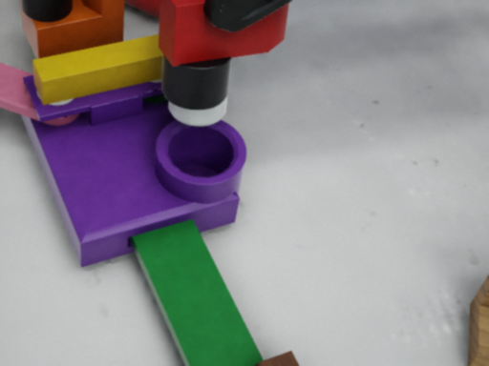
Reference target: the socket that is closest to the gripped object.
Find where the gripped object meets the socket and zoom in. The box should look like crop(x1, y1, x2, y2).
crop(70, 0, 310, 240)
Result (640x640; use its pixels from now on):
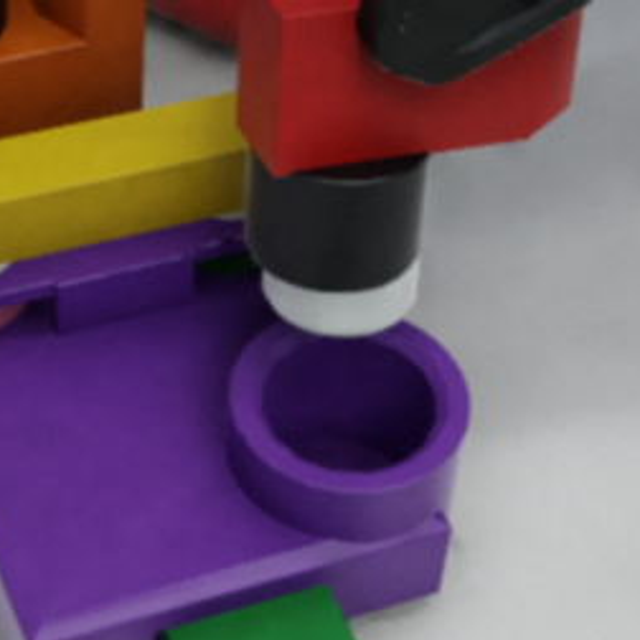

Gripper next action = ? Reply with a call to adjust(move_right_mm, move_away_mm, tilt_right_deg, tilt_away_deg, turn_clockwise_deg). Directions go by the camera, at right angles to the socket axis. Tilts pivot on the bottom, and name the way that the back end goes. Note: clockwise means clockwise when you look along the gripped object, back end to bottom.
adjust(3.3, -6.2, 2, -14, 0)

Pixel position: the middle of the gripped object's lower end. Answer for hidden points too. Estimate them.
[338, 299]

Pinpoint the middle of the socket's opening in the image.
[350, 396]

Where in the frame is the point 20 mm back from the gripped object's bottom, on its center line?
[348, 172]

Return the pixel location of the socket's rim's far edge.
[358, 325]

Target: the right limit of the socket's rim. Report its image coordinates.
[445, 408]

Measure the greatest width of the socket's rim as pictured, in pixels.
190

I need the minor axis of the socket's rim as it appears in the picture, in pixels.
143

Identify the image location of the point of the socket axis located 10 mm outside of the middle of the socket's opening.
[356, 348]

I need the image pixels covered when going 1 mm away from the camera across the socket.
5.4

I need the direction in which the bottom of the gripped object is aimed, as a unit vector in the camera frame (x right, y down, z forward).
[-0.09, 0.79, 0.61]

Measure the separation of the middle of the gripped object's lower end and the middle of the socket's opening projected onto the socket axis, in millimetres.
12.7

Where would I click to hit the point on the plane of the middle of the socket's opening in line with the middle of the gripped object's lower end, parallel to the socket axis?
[331, 359]

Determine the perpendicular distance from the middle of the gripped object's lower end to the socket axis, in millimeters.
7.0
